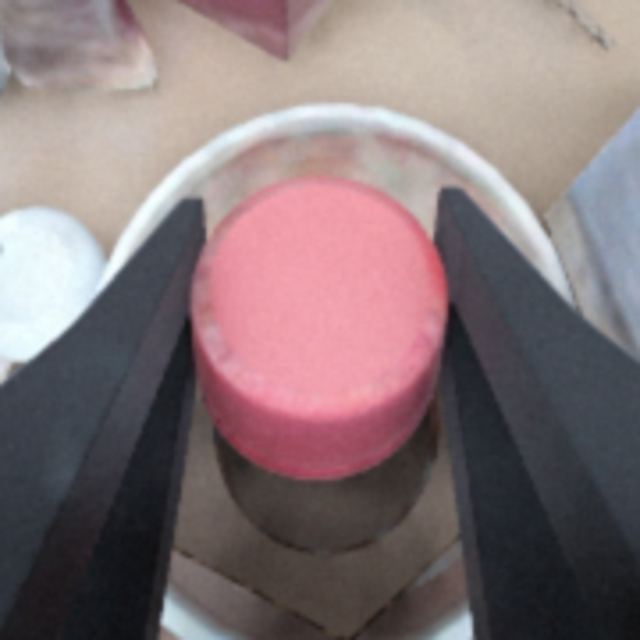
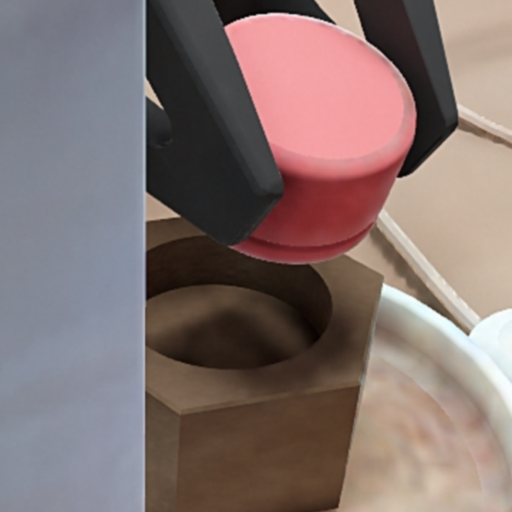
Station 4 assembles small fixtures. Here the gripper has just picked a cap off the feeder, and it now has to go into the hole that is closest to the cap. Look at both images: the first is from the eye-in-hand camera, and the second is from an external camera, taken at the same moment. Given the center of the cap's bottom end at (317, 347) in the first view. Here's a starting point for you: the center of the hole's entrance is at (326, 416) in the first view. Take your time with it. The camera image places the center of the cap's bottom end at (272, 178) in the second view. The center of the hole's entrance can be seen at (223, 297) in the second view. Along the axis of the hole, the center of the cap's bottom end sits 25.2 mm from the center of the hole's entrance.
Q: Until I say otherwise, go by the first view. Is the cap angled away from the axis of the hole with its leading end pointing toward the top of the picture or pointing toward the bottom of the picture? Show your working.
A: Leading end at (317, 347)
10 mm back along its center line: (319, 311)
If it were straight, that would be at (318, 335)
The difference has a component of 25.4 px toward the top of the picture
At about 8.57 px/mm, that's 25.4 / 8.57 = 3.0 mm
Its tail end leans asin(3.0 / 10) = 17° that way, so its leading end points toward the bottom of the picture
So: Down
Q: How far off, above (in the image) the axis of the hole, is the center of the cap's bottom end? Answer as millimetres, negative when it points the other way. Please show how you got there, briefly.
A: Leading end at (317, 347), hole at (326, 416)
Gap along the axis ≈ 25.2 mm
Pushed straight in, it lands at (316, 370)
Its miss has a component of 46.1 px toward the top of the picture
Scale that way ≈ 7.08 px/mm
Offset = 46.1 / 7.08 = 6.5 mm
So: 6.5
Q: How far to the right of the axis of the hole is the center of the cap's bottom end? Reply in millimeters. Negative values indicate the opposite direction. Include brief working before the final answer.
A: Leading end at (317, 347), hole at (326, 416)
Gap along the axis ≈ 25.2 mm
Pushed straight in, it lands at (316, 370)
Its miss has a component of 11.3 px to the left
Scale that way ≈ 6.33 px/mm
Offset = 11.3 / 6.33 = 1.8 mm
So: -1.8
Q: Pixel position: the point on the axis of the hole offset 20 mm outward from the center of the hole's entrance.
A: (329, 405)
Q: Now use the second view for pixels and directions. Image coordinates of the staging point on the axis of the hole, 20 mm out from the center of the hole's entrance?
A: (231, 192)
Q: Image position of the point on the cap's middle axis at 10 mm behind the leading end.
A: (292, 129)
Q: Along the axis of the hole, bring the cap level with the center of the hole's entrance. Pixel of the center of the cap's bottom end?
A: (258, 313)
